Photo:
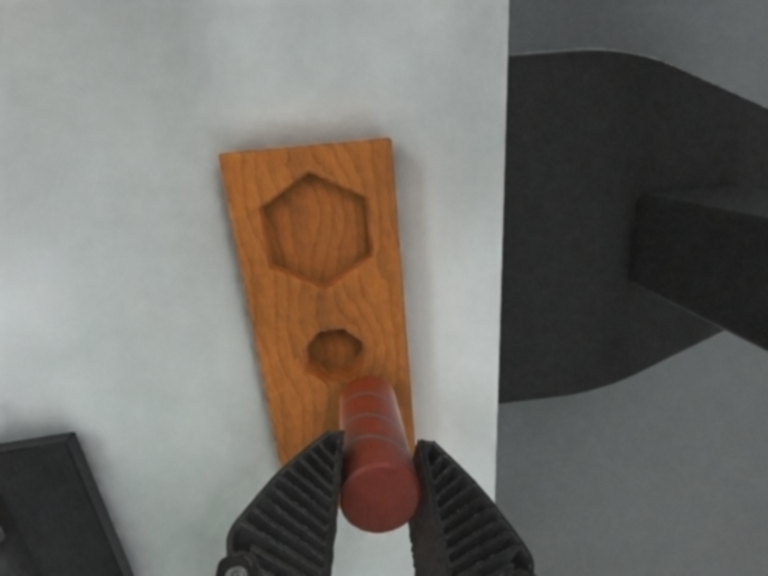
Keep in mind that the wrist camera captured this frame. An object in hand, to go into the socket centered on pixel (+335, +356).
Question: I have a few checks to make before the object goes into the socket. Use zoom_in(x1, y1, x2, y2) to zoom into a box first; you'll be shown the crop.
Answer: zoom_in(200, 290, 480, 570)
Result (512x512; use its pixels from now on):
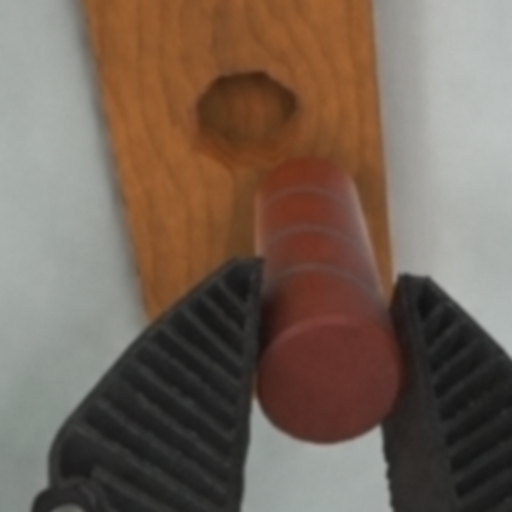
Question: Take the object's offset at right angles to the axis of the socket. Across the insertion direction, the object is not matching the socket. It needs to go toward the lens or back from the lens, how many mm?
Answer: Toward the lens, 15.8 mm.
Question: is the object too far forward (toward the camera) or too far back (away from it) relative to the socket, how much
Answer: too far back, 15.8 mm
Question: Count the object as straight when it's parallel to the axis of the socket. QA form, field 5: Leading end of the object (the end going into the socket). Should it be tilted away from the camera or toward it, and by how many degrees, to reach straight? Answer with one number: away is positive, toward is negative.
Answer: -6°
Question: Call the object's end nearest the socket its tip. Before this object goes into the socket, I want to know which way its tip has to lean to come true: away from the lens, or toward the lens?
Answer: Toward the lens
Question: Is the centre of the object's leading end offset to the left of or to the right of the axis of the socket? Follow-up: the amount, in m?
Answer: right, 0.0124 m
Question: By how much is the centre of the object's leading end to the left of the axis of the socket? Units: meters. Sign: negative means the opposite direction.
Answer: -0.0124
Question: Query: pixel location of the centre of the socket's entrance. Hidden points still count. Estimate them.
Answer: (247, 122)
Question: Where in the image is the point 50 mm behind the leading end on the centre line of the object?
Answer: (323, 331)
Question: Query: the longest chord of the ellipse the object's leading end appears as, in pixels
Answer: 102 px
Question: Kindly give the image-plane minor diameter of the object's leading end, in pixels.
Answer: 93 px
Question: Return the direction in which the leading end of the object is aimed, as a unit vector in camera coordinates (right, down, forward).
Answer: [-0.10, -0.21, 0.97]
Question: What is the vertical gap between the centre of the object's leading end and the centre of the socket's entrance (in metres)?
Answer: 0.0126 m
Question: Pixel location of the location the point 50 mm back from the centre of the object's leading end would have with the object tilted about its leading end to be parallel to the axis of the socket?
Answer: (328, 356)
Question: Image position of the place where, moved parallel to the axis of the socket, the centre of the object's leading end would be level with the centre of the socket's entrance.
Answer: (302, 173)
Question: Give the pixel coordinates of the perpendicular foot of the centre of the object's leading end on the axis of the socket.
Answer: (247, 147)
